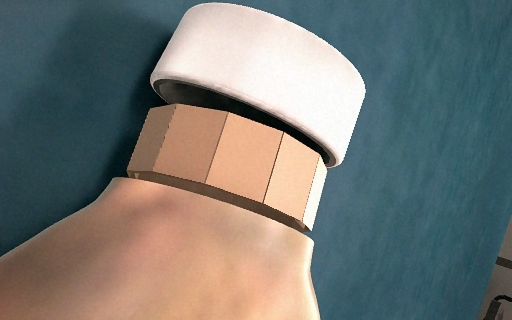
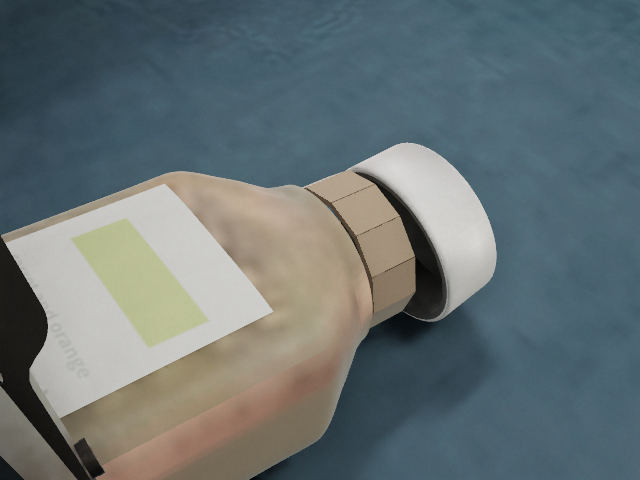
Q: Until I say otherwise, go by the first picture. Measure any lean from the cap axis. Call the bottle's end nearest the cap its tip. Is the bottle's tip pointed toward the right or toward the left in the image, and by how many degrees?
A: Toward the left, 6°
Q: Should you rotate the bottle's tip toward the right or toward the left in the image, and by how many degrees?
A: Toward the right, 6°
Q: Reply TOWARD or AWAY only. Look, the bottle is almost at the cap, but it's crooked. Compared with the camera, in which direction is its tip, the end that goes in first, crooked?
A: AWAY
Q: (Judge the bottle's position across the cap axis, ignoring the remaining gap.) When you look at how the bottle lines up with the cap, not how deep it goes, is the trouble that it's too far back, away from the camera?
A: No
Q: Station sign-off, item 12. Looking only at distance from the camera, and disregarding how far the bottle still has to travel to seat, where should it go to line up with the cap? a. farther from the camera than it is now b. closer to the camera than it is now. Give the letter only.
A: a
